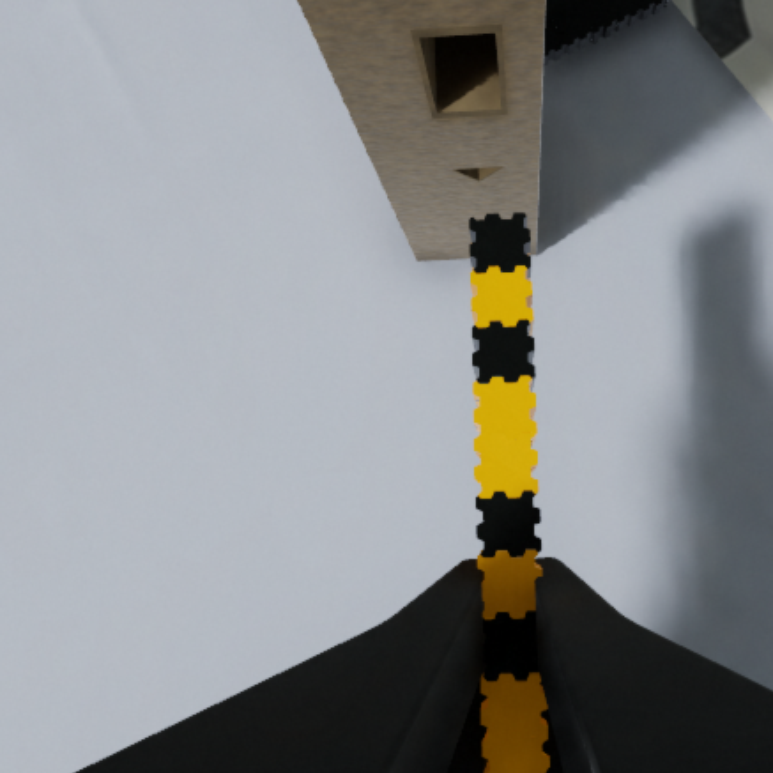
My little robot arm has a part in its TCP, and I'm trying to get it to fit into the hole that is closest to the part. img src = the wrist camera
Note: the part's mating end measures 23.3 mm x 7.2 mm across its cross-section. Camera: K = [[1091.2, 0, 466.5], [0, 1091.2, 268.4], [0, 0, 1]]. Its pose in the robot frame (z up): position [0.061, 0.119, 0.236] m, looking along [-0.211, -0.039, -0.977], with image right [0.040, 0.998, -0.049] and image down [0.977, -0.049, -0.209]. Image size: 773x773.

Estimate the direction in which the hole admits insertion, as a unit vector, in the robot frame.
[-1.00, 0.00, 0.00]

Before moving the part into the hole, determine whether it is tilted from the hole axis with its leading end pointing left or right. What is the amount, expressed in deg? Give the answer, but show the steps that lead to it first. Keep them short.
Leading end at (498, 236)
50 mm back along its center line: (509, 651)
If it were straight, that would be at (518, 650)
The difference has a component of 8.5 px left
At about 8.54 px/mm, that's 8.5 / 8.54 = 1.0 mm
Its rear end leans asin(1.0 / 50) = 1° that way, so its leading end points right
=> 1 degree right

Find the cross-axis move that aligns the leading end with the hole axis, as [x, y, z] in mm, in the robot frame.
[0.0, -3.5, 4.7]

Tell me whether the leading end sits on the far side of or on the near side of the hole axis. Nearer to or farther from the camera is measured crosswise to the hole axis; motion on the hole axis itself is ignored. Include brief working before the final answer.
Leading end at (498, 236), hole at (463, 76)
Gap along the axis ≈ 19.9 mm
Pushed straight in, it lands at (491, 88)
Its miss has a component of 13.4 px to the far side
Scale that way ≈ 2.93 px/mm
Offset = 13.4 / 2.93 = 4.6 mm
=> far side

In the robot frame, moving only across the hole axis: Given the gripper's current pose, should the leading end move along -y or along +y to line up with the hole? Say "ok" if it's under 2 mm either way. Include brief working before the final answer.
Move right ≈ -3.6 mm, along [0.00, 1.00, -0.02]
Move to the far side ≈ -4.6 mm, along [0.00, -0.02, -1.00]
y: -3.6 × 1.0 + -4.6 × -0.02 = -3.5 mm
=> -y

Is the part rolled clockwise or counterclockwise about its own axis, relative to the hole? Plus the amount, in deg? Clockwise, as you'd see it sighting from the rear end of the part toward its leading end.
1 degree clockwise

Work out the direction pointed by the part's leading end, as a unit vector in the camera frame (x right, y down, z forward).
[-0.02, -0.98, 0.22]

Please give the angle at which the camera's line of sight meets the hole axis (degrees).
68

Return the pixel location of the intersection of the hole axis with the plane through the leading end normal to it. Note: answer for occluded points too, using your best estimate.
(469, 229)
